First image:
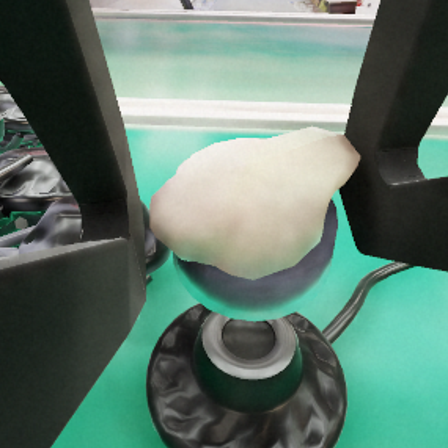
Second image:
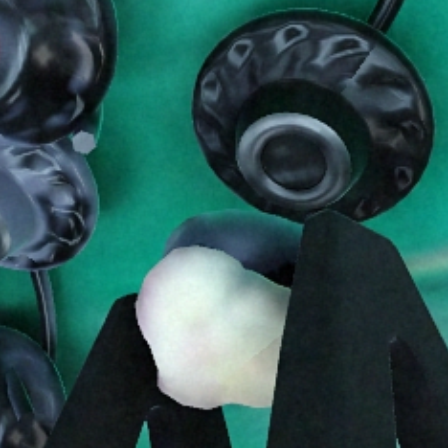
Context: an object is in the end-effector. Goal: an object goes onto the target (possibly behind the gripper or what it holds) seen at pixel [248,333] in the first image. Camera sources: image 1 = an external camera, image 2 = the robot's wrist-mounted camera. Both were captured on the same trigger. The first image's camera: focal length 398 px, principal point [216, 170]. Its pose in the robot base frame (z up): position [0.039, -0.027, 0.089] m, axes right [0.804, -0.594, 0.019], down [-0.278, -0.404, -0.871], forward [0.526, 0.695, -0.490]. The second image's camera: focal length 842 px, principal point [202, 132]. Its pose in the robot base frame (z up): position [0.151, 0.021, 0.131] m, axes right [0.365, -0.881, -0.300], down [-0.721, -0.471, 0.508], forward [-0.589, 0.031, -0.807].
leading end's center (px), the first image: [251, 246]
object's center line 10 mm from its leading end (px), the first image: [252, 204]
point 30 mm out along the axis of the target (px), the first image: [260, 203]
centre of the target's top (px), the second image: [292, 165]
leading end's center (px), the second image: [254, 270]
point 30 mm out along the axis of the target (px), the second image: [241, 293]
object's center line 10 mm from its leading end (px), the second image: [240, 334]
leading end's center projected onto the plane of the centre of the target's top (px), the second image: [291, 176]
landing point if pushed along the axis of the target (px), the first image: [243, 341]
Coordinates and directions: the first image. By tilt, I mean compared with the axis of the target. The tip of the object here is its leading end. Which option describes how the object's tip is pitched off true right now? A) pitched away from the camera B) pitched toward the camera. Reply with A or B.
A
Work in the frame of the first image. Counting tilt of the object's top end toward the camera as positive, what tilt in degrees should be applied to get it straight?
-14°
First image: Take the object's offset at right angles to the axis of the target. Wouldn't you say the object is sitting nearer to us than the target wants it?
Yes
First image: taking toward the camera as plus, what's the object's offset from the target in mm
+2 mm
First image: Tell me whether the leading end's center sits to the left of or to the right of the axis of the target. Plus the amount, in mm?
1 mm left
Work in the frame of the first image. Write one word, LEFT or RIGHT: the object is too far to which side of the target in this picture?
LEFT
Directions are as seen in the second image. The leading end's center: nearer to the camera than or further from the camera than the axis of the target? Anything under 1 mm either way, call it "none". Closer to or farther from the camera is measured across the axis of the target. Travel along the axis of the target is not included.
further
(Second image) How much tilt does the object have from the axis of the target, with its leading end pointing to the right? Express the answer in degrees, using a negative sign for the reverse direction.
-7
